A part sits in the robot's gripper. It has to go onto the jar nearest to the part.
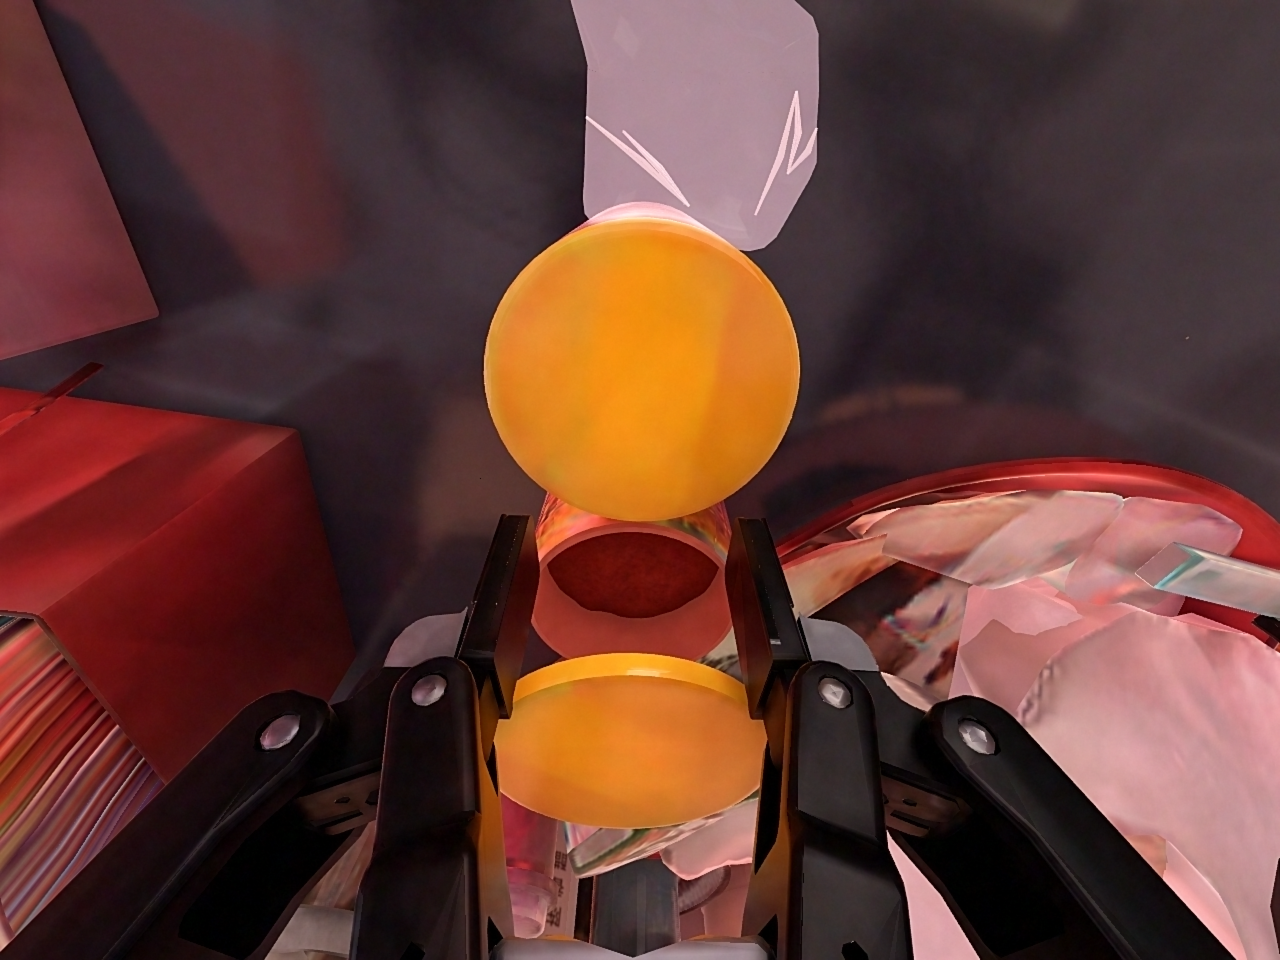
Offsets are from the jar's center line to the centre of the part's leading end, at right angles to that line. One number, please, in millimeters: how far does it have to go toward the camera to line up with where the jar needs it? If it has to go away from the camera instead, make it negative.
+4.9 mm
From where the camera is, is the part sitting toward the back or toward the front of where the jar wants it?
back
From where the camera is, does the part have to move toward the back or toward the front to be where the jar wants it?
front
